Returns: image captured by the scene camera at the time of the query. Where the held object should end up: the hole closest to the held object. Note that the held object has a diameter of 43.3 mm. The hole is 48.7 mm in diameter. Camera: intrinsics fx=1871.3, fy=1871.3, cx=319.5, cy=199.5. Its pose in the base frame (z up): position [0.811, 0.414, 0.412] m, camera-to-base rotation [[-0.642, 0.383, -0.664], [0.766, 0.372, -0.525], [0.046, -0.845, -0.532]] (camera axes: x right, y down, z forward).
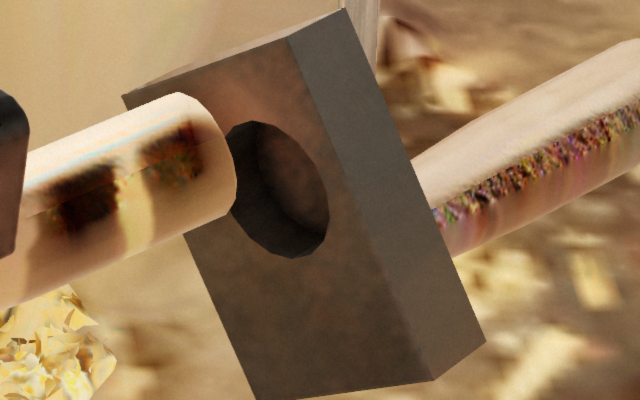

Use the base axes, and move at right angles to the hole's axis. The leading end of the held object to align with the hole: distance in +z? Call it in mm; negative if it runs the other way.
-9.8
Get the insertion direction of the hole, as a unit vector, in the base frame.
[-1.00, 0.00, 0.00]
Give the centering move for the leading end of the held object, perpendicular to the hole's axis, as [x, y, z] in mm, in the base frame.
[0.0, 22.3, -9.8]
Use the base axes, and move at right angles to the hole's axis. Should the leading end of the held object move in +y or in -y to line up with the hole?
+y
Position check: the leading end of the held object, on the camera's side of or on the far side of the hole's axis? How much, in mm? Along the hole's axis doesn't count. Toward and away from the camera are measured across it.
9.8 mm to the far side
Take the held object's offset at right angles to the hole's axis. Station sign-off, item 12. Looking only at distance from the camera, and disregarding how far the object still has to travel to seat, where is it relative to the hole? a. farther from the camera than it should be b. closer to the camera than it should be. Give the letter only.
a
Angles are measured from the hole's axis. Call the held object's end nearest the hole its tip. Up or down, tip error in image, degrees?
Down 4.5°
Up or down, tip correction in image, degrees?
Up 4.5°
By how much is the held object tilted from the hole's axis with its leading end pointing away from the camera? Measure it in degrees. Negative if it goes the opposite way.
-12.5
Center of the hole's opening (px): (272, 190)
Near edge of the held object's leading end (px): (226, 136)
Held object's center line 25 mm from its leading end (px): (136, 180)
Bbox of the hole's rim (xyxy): [217, 121, 329, 257]
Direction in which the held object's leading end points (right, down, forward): [0.79, -0.37, 0.49]
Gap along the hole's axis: 11.2 mm
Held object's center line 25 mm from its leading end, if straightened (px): (146, 181)
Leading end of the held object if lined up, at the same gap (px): (249, 203)
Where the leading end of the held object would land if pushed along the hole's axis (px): (222, 140)
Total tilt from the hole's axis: 13.2 deg
